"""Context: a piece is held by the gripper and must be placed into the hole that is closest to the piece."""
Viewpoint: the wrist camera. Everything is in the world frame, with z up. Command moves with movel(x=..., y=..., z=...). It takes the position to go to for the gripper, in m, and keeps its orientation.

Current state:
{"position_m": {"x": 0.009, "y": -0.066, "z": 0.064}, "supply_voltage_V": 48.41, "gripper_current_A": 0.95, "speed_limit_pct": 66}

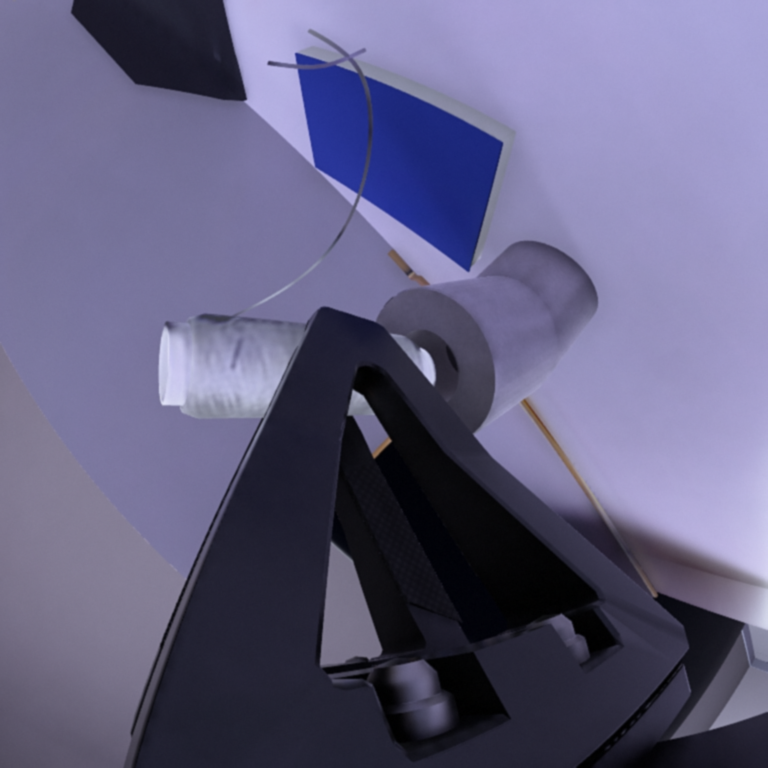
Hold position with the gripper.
movel(x=0.009, y=-0.066, z=0.064)
